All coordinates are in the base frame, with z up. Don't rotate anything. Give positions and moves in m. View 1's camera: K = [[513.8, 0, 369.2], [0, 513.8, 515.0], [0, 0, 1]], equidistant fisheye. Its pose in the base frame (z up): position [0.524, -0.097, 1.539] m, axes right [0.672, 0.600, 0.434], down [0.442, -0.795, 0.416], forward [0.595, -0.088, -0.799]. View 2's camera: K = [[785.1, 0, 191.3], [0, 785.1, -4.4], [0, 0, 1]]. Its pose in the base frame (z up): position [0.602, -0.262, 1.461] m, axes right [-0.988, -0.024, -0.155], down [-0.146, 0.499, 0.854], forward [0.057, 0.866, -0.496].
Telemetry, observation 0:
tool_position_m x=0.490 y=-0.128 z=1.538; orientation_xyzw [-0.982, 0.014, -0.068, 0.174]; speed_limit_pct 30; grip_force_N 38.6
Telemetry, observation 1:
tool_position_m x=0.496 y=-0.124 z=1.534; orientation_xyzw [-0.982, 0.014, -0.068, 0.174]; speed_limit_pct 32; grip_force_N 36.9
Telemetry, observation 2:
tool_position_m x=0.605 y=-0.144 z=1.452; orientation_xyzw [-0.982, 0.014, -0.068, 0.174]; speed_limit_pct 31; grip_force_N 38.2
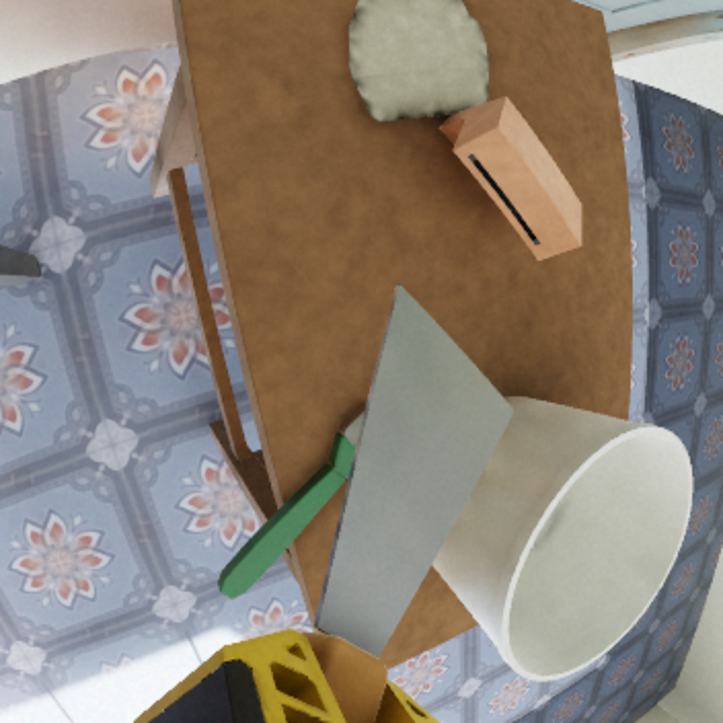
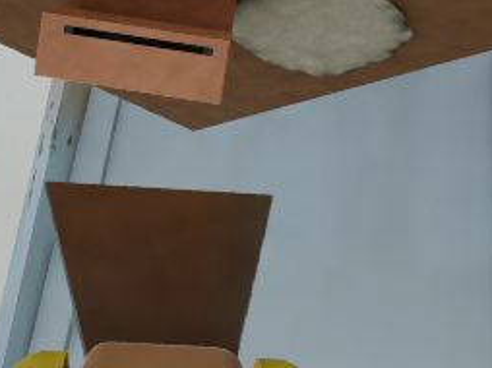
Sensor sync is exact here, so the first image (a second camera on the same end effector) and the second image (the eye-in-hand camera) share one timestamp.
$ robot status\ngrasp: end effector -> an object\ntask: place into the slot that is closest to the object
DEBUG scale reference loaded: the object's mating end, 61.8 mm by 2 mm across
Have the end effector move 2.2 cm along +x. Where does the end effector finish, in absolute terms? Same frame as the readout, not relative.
x=0.627 y=-0.144 z=1.452
